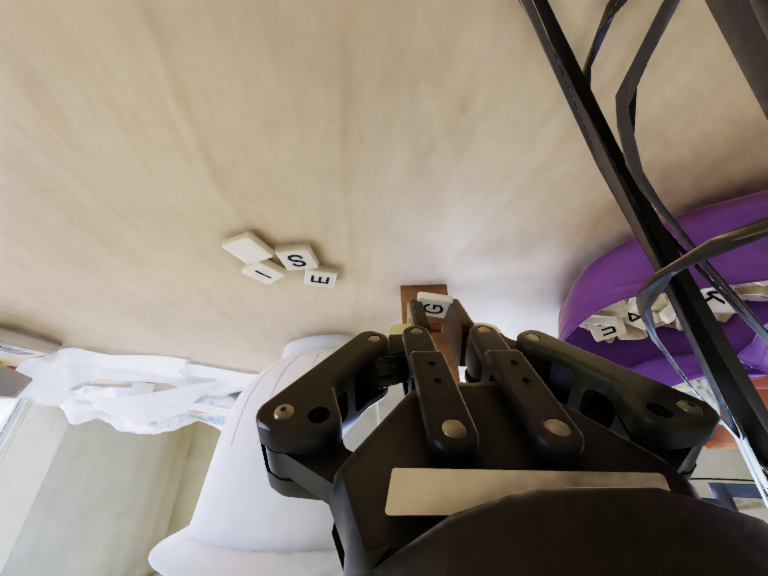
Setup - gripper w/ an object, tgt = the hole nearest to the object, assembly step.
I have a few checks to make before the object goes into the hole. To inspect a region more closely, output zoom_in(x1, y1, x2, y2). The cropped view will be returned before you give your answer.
zoom_in(400, 260, 500, 360)
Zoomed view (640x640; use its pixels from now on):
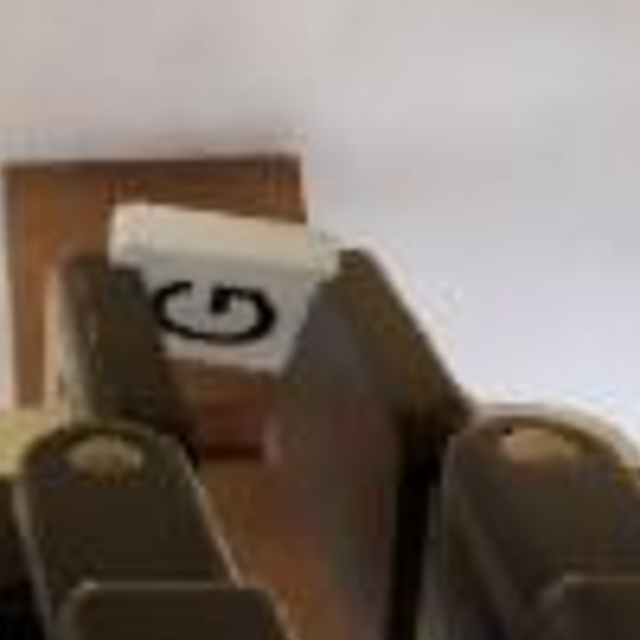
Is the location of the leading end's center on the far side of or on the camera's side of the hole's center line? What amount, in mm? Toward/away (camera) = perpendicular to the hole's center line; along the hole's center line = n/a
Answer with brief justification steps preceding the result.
Leading end at (202, 343), hole at (178, 434)
Gap along the axis ≈ 14.8 mm
Pushed straight in, it lands at (185, 404)
Its miss has a component of 30.5 px away from the camera
Scale that way ≈ 9.22 px/mm
Offset = 30.5 / 9.22 = 3.3 mm
Final answer: Far side, 3.3 mm
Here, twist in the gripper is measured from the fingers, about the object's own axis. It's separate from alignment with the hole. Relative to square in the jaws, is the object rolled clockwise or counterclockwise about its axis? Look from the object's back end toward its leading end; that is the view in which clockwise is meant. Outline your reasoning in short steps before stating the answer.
Across its leading end, its midline runs from (100, 328) to (304, 358)
Square in the fingers, that would run from (100, 345) to (304, 341)
So it's rolled about 11° clockwise
Final answer: Clockwise
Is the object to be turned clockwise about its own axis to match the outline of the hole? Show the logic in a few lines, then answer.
Across its leading end, its midline runs from (100, 328) to (304, 358)
Matched to the hole, that would run from (100, 346) to (304, 341)
So it's rolled about 11° clockwise
Final answer: No
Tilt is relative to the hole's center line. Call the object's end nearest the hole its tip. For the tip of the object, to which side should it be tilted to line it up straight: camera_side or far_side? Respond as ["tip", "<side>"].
["tip", "far_side"]
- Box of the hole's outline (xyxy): [72, 401, 286, 466]
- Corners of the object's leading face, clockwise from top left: (103, 307), (306, 336), (303, 381), (97, 350)
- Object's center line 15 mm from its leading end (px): (220, 259)
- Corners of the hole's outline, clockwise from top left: (72, 407), (279, 401), (286, 461), (76, 466)
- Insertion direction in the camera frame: [0.03, 0.49, 0.87]
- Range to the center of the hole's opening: 19.2 cm
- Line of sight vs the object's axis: 30°
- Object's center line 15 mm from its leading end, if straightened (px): (221, 272)
